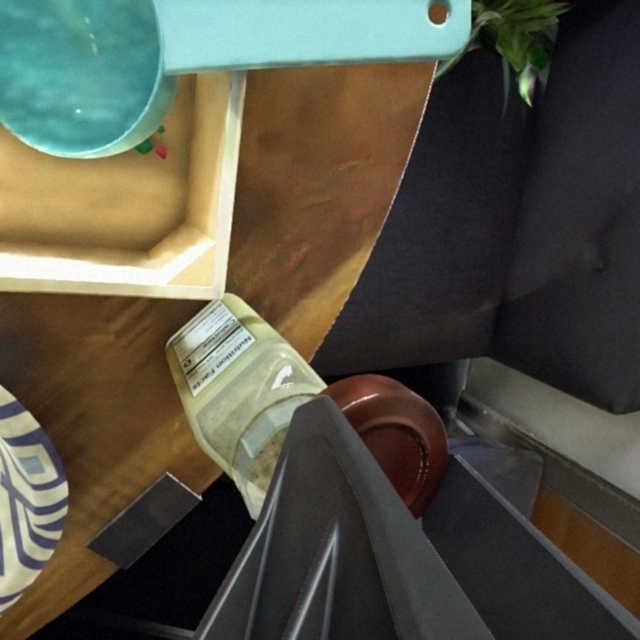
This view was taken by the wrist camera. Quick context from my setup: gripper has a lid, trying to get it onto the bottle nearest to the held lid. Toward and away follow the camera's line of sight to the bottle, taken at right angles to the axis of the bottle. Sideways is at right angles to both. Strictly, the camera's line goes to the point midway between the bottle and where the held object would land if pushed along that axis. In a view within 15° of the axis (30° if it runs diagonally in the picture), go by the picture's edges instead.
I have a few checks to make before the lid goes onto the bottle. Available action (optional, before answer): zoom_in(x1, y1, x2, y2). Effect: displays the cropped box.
zoom_in(150, 230, 480, 560)
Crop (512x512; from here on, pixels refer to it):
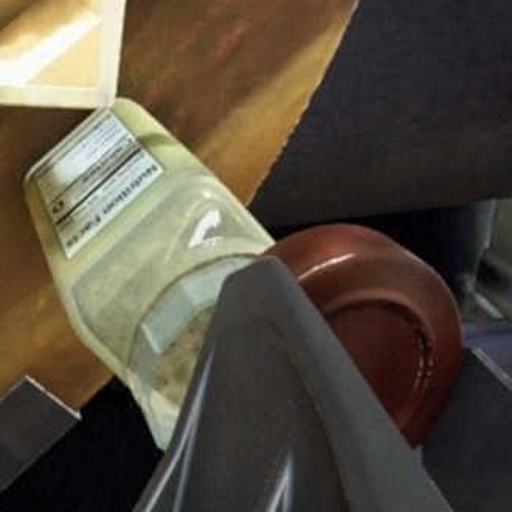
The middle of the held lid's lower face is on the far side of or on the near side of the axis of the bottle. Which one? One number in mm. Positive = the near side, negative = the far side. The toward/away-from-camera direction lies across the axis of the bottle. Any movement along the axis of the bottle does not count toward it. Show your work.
Leading end at (319, 343), bottle at (246, 376)
Gap along the axis ≈ 6.6 mm
Pushed straight on, it lands at (301, 323)
Its miss has a component of 4.0 px to the near side
Scale that way ≈ 4.11 px/mm
Offset = 4.0 / 4.11 = 1.0 mm
=> 1.0
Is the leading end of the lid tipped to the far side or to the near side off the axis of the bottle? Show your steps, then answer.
If it were straight, the lid would be seen about 45° from end-on
It's seen about 41° from end-on
Its rear end leans 45 - 41 = 4° to the near side, so its leading end points to the far side
=> Far side
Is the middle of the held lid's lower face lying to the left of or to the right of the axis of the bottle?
Right
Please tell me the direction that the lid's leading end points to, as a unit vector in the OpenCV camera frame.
[-0.39, -0.24, 0.89]
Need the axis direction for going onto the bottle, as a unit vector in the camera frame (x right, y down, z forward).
[-0.42, -0.29, 0.86]
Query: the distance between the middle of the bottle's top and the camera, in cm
13.3 cm
